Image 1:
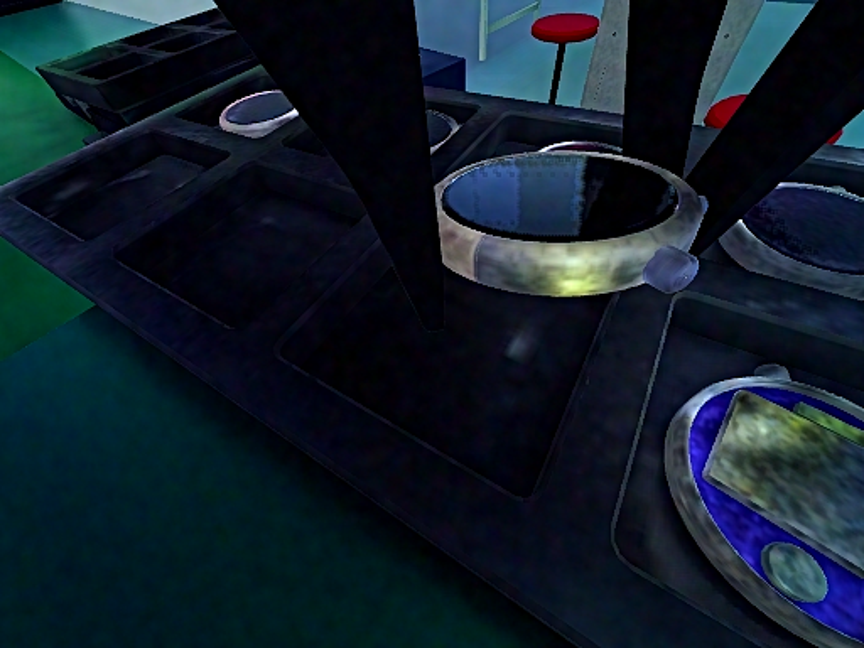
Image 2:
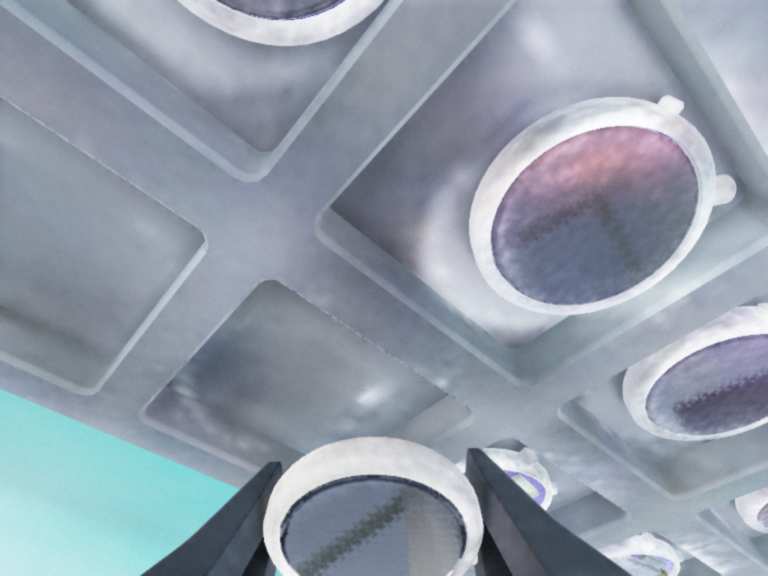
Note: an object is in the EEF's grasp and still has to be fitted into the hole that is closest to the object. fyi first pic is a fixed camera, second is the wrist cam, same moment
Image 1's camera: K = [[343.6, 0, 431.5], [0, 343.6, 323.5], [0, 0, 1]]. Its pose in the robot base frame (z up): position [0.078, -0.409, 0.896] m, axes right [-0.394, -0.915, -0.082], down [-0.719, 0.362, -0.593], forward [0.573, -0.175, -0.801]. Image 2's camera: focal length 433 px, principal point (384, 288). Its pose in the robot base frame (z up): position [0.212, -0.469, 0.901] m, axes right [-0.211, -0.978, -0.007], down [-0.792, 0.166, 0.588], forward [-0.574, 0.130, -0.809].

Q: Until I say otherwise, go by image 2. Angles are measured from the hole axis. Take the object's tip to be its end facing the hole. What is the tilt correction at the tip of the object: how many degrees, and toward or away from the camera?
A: 12° toward the camera
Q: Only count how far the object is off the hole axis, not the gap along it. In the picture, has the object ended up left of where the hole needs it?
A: No
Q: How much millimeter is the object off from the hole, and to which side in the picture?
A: 18.0 mm to the right
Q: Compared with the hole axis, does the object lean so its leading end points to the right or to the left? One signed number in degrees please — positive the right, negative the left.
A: 0
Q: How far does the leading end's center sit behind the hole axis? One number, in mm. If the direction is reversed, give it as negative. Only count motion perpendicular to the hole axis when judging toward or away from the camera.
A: 1.0
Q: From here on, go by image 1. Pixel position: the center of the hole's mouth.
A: (453, 310)
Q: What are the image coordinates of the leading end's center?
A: (544, 231)
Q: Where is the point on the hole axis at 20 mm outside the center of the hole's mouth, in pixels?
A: (450, 246)
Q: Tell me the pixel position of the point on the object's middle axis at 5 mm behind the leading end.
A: (548, 205)
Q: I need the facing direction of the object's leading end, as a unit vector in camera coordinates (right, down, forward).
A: [0.10, 0.75, 0.66]
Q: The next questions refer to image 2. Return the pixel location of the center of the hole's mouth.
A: (307, 417)
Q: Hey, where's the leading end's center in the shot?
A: (373, 510)
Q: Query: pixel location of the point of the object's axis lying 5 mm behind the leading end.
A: (373, 531)
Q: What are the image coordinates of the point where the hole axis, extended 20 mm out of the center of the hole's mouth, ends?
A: (293, 492)
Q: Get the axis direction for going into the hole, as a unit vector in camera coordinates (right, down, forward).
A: [0.01, -0.59, 0.81]
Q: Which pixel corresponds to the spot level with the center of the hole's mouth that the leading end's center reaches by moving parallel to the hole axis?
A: (376, 425)
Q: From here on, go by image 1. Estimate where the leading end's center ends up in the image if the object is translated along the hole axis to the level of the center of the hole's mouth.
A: (528, 305)
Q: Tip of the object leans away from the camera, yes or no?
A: No
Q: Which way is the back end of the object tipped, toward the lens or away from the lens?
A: Away from the lens
